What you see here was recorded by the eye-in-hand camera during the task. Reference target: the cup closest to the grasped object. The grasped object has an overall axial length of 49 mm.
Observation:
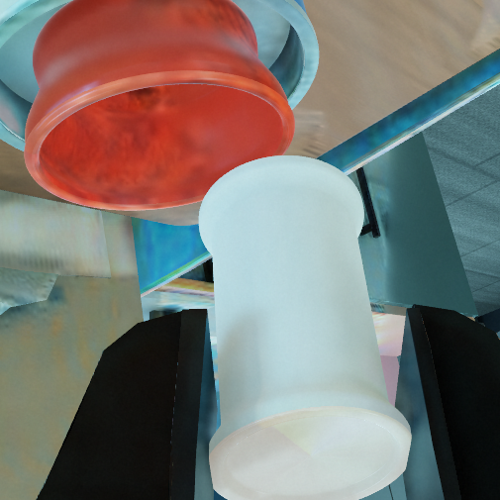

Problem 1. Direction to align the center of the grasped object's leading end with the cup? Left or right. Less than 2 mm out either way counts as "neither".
Left
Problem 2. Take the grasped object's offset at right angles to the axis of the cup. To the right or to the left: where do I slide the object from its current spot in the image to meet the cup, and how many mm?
To the left, 17.7 mm
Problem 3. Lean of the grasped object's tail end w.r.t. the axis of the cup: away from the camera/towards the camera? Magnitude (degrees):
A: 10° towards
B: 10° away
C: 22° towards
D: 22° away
C
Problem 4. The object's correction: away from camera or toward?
Toward the camera.
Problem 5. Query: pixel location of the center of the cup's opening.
(166, 153)
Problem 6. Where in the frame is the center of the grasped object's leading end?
(281, 215)
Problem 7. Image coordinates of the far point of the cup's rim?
(182, 202)
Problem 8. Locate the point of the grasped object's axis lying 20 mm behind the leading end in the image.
(292, 302)
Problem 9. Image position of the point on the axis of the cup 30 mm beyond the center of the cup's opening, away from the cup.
(195, 311)
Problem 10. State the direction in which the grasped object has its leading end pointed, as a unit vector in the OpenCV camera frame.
[-0.13, -0.74, 0.67]
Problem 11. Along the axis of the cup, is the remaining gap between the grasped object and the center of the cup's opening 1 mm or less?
No
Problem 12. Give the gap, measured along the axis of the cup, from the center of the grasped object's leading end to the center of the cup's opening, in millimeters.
14.9
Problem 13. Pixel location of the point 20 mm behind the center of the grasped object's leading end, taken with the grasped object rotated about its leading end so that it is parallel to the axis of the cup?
(306, 321)
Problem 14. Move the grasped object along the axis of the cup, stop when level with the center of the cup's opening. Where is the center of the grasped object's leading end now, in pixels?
(264, 142)
